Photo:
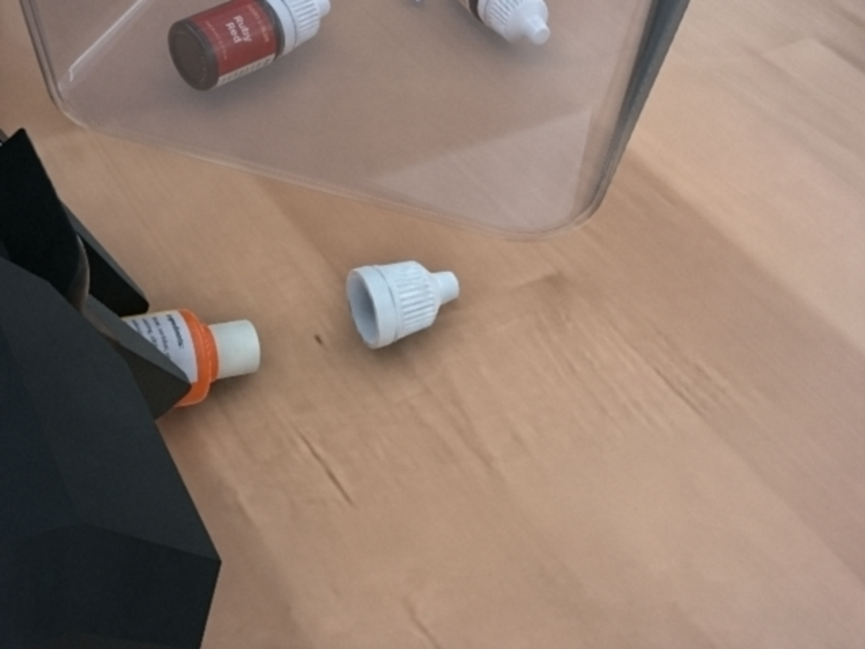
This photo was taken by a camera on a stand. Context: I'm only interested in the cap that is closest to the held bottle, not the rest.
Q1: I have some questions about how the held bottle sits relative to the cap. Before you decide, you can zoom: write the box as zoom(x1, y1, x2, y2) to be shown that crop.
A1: zoom(130, 130, 470, 470)
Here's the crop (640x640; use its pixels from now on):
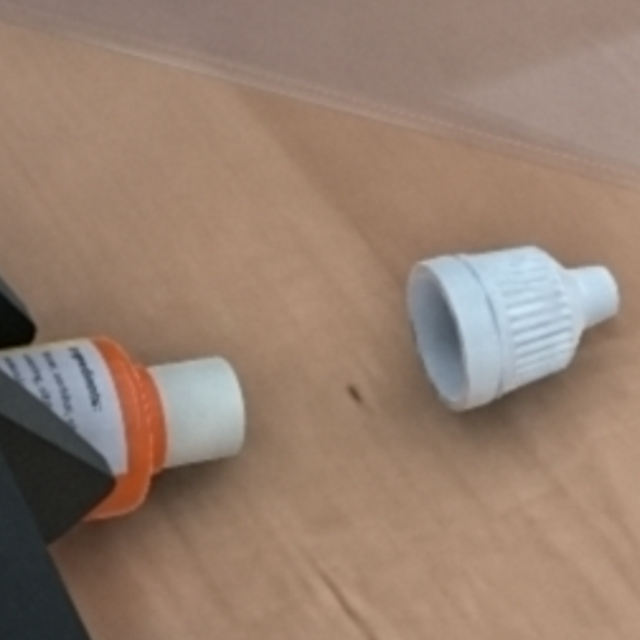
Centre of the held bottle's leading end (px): [225, 405]
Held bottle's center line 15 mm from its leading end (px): [90, 428]
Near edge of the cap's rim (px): [457, 331]
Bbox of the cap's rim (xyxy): [411, 274, 463, 400]
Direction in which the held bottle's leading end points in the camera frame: [0.85, -0.15, 0.51]
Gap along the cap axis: 24 mm
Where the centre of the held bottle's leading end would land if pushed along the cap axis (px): [430, 348]
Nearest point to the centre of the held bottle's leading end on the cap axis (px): [229, 395]
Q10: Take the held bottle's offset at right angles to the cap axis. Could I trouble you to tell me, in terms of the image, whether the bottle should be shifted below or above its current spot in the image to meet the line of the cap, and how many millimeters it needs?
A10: Above, 1 mm
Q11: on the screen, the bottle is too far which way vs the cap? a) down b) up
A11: a
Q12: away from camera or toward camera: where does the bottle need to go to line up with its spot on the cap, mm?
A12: toward camera, 3 mm
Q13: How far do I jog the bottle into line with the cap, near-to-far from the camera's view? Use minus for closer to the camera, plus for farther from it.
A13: -3 mm
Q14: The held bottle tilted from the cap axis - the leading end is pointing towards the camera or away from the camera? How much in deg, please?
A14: Away, 9°
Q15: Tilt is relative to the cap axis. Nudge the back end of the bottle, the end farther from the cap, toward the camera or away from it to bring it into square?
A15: Away from it
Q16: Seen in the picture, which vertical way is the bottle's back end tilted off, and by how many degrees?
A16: Up, 6°
